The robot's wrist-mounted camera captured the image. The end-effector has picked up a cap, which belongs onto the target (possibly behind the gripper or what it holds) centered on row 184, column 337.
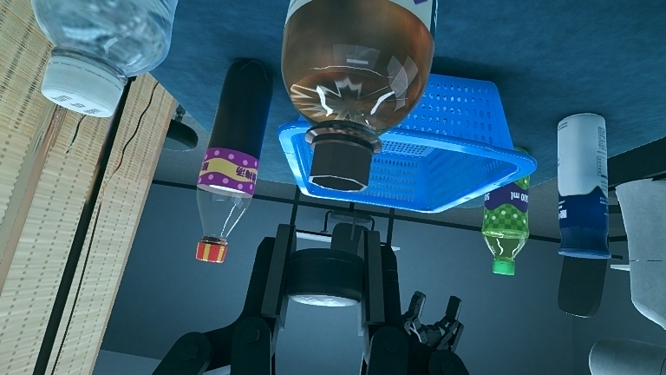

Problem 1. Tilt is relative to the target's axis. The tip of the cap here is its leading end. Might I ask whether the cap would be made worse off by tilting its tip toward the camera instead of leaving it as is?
No

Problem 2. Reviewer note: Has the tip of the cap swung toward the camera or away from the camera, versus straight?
The tip has swung 15.3° away from the camera.

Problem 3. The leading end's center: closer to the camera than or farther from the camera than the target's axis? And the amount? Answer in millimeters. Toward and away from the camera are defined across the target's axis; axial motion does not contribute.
9 mm farther

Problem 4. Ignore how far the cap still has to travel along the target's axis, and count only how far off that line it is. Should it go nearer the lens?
Yes

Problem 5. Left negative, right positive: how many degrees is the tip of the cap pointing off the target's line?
-4.2°

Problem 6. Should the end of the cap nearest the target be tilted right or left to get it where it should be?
right

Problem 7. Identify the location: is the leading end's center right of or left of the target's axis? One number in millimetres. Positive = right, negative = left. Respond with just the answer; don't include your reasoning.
0

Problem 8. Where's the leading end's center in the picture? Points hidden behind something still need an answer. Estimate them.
(326, 259)

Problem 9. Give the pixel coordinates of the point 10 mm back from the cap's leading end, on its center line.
(324, 284)

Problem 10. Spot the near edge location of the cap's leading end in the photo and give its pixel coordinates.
(327, 248)

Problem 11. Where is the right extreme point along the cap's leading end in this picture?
(363, 262)

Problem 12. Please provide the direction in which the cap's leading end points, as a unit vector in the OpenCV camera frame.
[0.07, -0.88, 0.47]

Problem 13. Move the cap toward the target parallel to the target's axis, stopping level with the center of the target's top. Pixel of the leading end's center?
(337, 189)

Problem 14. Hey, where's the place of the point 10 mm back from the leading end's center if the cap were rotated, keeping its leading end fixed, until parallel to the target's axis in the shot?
(322, 284)

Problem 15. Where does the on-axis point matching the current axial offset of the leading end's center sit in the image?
(325, 258)
